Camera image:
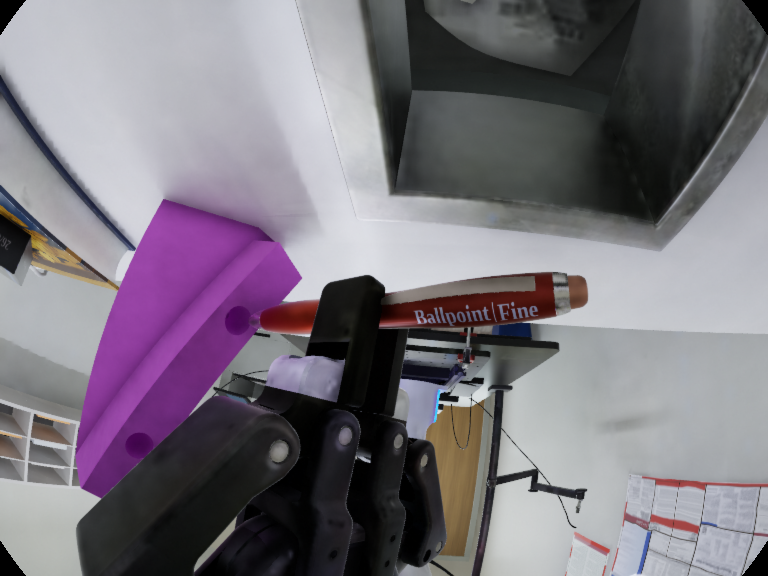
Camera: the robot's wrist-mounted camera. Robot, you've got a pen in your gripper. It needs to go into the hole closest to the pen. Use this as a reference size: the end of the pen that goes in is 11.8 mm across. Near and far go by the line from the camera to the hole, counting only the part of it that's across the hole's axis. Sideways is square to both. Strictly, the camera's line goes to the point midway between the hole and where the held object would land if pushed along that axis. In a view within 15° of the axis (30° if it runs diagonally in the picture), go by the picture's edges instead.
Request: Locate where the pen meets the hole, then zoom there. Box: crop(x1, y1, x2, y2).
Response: crop(210, 280, 320, 390)
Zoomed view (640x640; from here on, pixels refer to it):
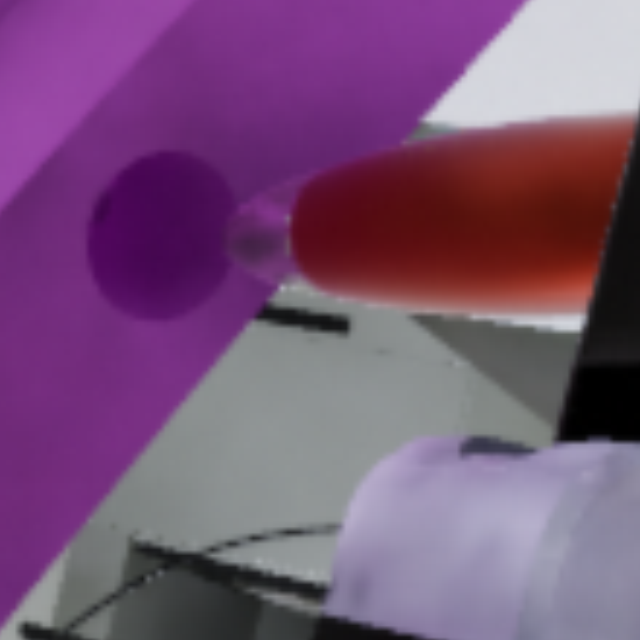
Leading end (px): (239, 239)
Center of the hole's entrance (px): (164, 237)
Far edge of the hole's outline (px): (229, 269)
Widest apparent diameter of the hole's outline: 174 px
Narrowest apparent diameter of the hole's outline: 146 px
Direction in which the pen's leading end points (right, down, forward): [-0.82, 0.11, 0.56]
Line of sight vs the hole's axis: 31 degrees
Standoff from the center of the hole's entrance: 2 mm
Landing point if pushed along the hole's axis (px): (229, 234)
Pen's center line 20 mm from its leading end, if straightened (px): (372, 301)
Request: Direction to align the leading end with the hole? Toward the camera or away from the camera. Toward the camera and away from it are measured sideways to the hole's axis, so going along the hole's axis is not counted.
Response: Toward
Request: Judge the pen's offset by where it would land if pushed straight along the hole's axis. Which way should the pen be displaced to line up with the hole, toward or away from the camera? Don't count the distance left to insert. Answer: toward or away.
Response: toward
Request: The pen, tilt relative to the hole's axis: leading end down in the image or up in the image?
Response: Down
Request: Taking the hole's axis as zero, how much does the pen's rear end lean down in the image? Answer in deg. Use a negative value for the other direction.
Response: -14
